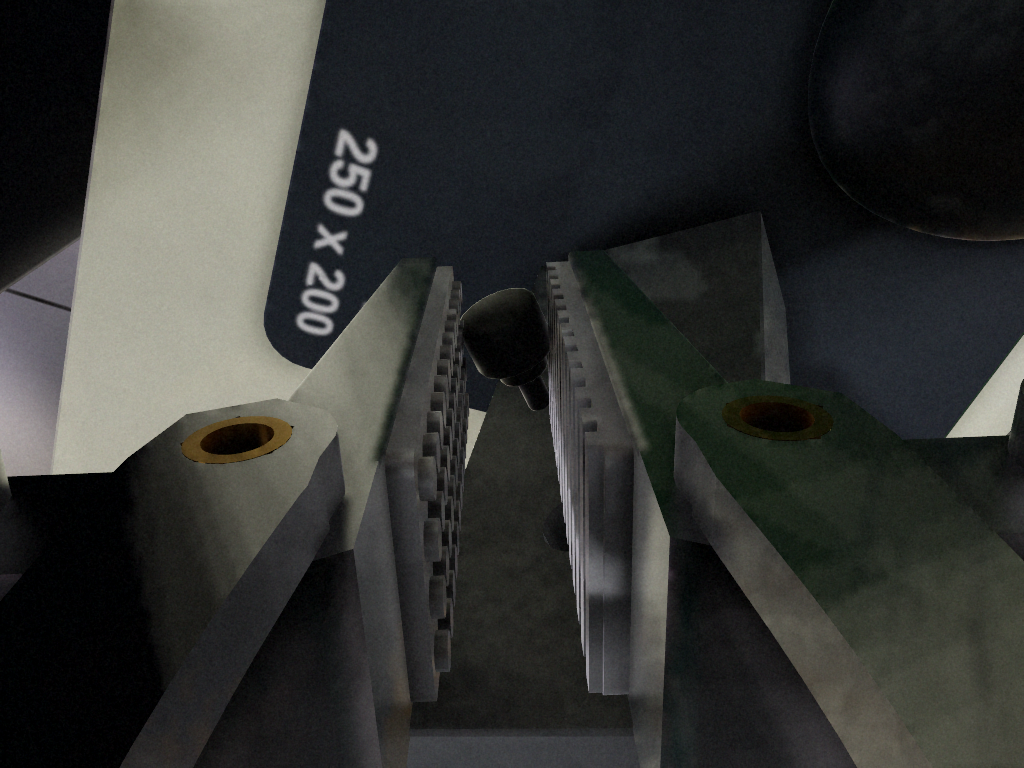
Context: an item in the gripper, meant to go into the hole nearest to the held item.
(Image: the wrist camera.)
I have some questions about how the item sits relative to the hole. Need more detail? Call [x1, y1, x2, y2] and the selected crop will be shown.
[380, 250, 740, 610]
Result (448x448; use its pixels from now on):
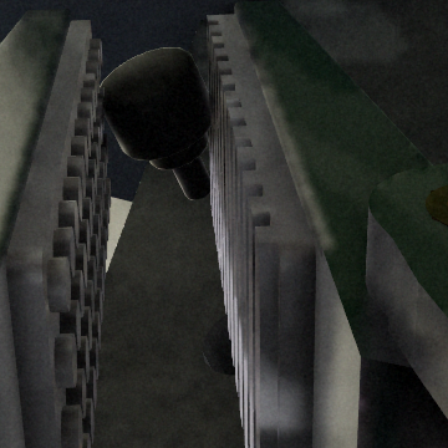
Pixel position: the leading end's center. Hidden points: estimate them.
(200, 191)
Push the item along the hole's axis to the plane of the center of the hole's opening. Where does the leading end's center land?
(273, 343)
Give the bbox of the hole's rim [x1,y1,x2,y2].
[201, 304, 291, 374]
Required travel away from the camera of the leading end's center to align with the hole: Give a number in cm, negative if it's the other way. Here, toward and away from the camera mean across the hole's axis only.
0.29
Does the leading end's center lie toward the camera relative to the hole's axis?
Yes
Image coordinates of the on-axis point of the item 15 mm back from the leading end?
(147, 84)
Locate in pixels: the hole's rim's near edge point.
(260, 368)
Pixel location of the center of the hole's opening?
(246, 338)
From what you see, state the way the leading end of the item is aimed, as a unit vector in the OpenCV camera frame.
[0.39, 0.76, 0.53]
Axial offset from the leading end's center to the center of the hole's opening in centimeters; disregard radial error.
2.49 cm
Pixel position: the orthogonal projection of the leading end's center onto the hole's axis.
(171, 190)
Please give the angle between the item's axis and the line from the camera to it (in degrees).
56°
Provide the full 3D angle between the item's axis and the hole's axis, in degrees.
1°
